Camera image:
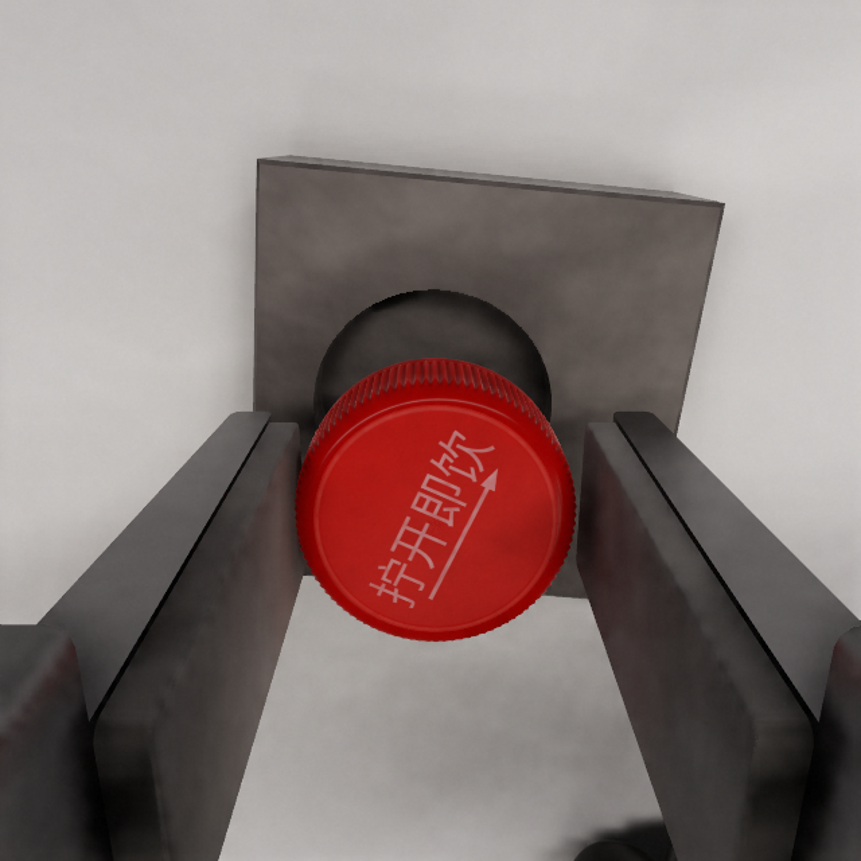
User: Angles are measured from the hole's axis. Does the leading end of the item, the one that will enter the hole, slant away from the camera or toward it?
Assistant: away
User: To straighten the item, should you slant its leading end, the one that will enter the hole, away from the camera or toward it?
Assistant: toward
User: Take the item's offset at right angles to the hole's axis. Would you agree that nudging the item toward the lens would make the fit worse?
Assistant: No
